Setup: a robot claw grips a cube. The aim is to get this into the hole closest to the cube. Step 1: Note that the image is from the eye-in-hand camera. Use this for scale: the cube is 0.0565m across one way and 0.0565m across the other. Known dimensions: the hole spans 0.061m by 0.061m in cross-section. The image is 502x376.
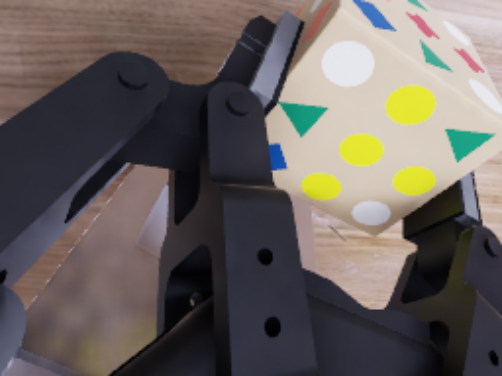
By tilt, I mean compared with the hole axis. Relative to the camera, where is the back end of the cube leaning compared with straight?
Toward the camera
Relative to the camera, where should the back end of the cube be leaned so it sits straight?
Away from the camera
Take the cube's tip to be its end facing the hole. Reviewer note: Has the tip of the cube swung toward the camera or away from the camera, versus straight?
The tip has swung 18° away from the camera.
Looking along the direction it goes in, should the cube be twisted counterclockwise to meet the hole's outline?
No.
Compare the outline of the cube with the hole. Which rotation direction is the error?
Counterclockwise
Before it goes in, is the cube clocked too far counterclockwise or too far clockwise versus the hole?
counterclockwise
